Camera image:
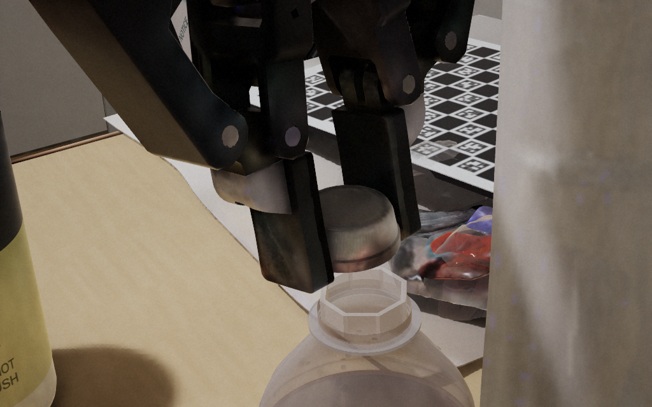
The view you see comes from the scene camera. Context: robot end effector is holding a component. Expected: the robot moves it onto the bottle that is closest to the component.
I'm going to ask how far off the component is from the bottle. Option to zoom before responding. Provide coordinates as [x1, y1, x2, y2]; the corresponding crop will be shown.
[280, 180, 470, 370]
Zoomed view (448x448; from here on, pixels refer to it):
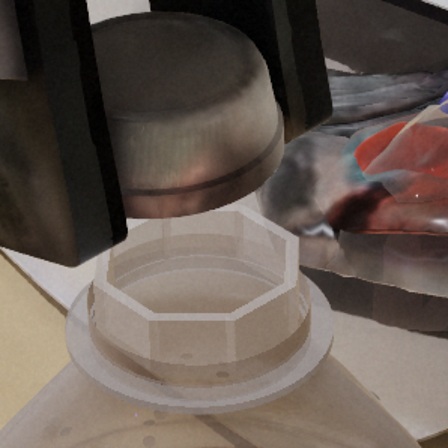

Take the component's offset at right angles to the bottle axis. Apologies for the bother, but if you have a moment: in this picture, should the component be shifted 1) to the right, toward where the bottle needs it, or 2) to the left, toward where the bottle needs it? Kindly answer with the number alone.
1

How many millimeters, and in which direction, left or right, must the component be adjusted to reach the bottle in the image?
4.1 mm, right

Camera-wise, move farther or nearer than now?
Nearer

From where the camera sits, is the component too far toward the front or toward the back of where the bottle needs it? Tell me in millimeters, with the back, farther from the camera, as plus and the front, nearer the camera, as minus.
+10.3 mm

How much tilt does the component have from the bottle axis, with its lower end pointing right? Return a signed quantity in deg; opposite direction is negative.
1

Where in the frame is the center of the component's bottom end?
(157, 148)

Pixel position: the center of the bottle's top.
(197, 259)

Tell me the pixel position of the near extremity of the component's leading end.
(159, 219)

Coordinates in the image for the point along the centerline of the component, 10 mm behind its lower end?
(152, 74)

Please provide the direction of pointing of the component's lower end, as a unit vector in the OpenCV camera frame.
[0.06, 0.87, 0.50]

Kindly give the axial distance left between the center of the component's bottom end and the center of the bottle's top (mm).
8.7 mm

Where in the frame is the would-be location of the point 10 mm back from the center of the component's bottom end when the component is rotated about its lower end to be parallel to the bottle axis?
(154, 74)

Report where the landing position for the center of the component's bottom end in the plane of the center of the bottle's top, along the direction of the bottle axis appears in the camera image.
(159, 210)
